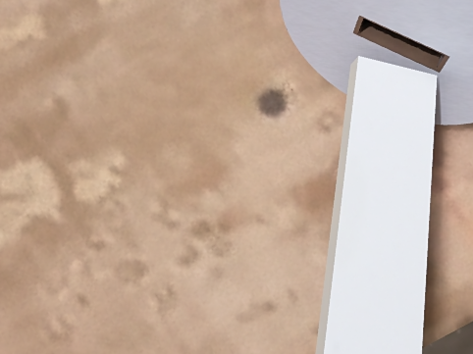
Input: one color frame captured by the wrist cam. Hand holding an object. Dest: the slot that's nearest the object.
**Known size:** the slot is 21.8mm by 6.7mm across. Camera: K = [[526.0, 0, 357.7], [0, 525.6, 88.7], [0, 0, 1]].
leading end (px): [393, 70]

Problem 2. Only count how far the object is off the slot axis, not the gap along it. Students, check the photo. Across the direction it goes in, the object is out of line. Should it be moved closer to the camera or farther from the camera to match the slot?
Closer

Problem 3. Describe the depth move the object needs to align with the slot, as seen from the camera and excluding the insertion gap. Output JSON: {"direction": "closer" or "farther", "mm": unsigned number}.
{"direction": "closer", "mm": 4.5}

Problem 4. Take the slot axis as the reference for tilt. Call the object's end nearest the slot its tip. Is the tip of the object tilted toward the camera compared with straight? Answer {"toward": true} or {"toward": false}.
{"toward": true}

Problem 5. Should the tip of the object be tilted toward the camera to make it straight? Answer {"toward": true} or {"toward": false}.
{"toward": false}
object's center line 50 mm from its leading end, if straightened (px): [313, 255]

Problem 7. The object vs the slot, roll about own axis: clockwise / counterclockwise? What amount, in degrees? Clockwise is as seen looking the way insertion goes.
clockwise, 10 degrees
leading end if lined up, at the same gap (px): [394, 58]
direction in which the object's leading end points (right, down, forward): [0.11, -0.92, 0.37]
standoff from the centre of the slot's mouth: 4.7 mm

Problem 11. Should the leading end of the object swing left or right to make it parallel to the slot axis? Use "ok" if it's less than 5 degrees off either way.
right

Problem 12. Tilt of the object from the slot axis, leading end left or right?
left
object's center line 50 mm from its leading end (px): [375, 281]
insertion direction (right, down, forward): [0.36, -0.76, 0.55]
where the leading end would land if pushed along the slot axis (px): [399, 56]
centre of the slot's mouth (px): [400, 44]
